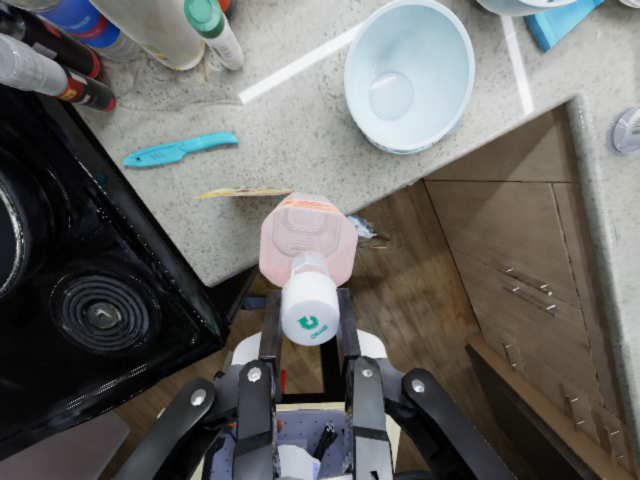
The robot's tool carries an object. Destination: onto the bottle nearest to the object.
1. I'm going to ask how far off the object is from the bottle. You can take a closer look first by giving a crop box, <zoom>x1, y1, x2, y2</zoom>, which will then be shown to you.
<zoom>240, 250, 360, 370</zoom>
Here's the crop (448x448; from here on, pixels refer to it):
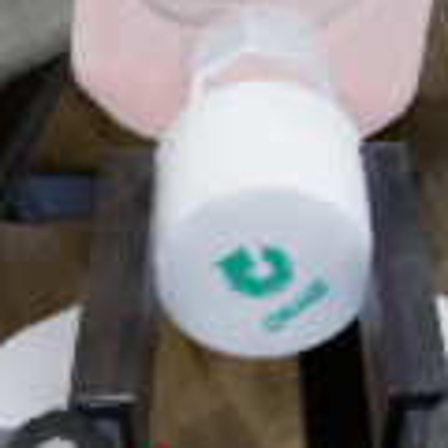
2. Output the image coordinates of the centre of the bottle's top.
(260, 114)
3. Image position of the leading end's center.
(260, 170)
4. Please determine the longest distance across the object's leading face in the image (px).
211 px
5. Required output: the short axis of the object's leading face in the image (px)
173 px
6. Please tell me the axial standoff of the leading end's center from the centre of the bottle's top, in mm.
20.4 mm
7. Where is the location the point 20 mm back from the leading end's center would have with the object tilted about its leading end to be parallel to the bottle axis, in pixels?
(263, 243)
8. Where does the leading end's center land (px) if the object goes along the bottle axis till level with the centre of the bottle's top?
(258, 115)
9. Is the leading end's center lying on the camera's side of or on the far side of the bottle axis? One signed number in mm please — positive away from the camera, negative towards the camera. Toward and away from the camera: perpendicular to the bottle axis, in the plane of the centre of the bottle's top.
0.0
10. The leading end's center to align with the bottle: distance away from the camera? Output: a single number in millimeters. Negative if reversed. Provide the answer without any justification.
0.0
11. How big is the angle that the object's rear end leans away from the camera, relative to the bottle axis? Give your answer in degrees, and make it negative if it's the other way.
8
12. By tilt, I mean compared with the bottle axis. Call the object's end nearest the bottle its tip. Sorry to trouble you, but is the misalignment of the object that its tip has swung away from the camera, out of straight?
No
